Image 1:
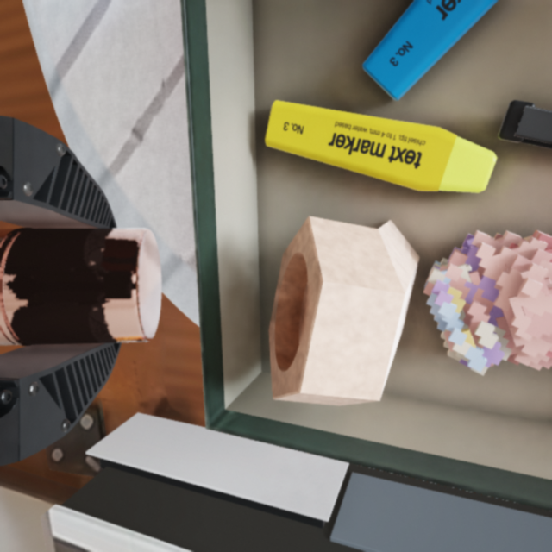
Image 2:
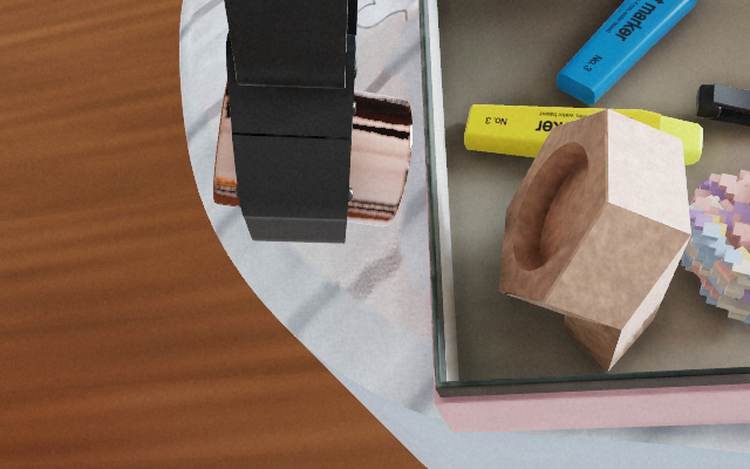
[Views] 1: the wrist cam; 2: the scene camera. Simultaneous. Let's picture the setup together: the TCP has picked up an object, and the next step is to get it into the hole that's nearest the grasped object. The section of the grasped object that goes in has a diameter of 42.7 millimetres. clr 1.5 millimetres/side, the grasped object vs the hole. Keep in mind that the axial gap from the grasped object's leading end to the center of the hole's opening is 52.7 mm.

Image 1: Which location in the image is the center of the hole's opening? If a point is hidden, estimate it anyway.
(289, 310)
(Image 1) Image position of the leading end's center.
(151, 284)
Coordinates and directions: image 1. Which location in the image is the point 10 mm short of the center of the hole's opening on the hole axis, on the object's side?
(264, 307)
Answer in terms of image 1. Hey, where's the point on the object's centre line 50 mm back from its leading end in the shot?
(13, 286)
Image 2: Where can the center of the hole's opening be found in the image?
(547, 206)
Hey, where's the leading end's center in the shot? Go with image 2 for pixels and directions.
(395, 163)
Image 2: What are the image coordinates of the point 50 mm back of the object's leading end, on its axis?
(244, 140)
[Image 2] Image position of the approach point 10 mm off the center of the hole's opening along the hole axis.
(521, 196)
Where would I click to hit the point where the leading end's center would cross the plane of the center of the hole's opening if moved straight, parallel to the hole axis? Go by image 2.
(535, 216)
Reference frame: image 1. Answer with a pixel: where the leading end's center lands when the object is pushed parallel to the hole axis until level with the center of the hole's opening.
(285, 303)
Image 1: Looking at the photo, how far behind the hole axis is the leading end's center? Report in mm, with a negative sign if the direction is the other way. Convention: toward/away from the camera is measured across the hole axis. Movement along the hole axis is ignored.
8
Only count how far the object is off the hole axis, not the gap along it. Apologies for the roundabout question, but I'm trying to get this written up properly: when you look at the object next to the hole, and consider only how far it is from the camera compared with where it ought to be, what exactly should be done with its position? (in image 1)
Move it closer to the camera
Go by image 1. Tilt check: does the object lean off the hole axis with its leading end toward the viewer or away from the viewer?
toward
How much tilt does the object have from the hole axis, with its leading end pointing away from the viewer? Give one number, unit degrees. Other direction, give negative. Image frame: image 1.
-8
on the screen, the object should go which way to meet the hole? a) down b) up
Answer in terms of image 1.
a
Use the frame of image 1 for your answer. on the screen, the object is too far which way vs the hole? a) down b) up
b
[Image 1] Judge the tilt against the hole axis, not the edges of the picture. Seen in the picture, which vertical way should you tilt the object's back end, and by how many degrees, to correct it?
Up, 9°
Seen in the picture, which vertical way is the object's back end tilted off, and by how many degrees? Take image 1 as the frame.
Down, 9°
